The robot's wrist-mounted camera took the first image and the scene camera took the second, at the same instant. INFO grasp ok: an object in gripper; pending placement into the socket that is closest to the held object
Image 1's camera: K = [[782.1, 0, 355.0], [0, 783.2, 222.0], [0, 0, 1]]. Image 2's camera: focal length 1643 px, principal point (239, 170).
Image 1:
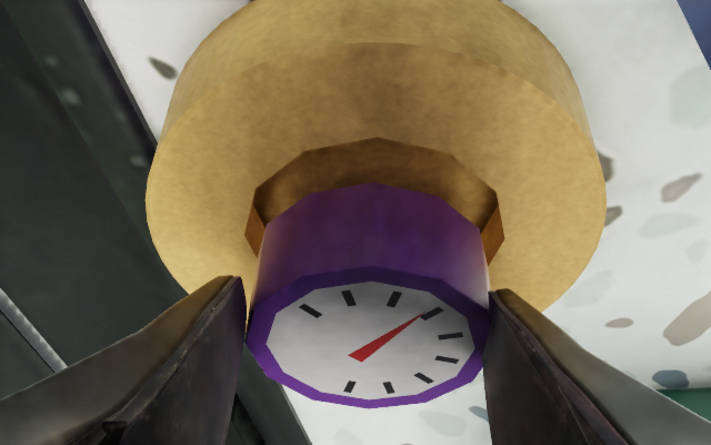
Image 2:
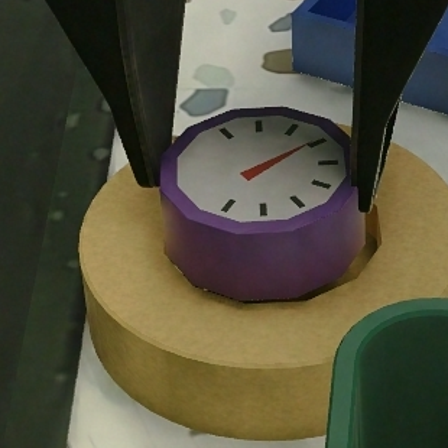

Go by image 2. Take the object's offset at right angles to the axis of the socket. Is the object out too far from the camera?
No
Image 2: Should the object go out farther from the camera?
Yes
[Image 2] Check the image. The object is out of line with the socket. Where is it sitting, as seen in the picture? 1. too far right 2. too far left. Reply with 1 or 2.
2
